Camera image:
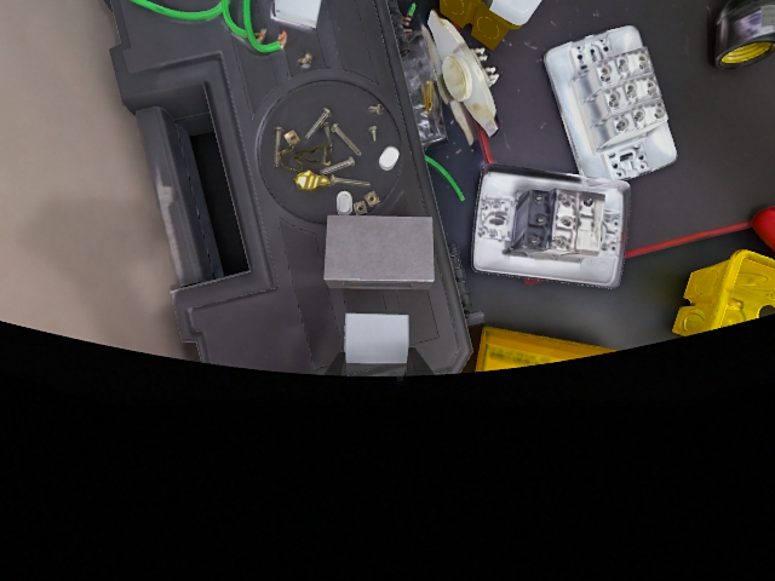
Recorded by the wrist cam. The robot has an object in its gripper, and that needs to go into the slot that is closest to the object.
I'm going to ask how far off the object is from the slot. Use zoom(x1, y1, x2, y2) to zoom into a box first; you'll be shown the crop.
zoom(330, 240, 480, 390)
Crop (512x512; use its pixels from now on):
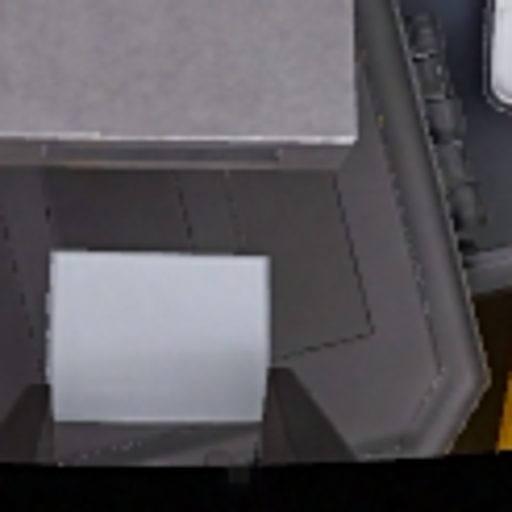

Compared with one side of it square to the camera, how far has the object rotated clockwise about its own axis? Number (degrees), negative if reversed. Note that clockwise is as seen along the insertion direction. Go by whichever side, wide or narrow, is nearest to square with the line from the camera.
7

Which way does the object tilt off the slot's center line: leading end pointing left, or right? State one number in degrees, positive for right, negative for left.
-1

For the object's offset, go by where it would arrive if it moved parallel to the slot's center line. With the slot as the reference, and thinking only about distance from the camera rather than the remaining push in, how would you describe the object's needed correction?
Further from the camera

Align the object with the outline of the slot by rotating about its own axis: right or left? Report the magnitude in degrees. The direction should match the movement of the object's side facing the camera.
Left, 8 degrees

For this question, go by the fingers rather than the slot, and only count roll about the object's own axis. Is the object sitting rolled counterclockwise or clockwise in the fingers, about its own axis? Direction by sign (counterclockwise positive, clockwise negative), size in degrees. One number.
-7

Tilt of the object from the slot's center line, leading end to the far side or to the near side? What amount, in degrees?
0 degrees
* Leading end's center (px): (160, 255)
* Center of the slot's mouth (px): (161, 154)
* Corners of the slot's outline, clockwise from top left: (41, 145), (282, 149), (277, 163), (46, 159)
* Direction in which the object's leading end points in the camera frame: [0.00, -0.96, 0.26]
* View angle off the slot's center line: 74 degrees
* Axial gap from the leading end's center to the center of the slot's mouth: 14.7 mm
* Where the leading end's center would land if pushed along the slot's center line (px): (162, 145)
